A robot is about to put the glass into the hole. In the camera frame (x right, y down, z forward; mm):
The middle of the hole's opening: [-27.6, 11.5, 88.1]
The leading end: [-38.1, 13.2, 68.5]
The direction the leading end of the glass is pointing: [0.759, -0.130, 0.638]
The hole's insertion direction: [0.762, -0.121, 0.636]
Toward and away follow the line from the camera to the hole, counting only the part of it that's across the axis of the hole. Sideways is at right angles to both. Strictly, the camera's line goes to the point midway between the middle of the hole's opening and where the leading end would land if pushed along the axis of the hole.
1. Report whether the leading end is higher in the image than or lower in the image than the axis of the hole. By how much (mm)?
Lower, 0.7 mm
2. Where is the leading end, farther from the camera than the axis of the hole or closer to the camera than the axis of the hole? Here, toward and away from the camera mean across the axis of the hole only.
Closer
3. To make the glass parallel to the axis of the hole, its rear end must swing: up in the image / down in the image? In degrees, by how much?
Up, 1°
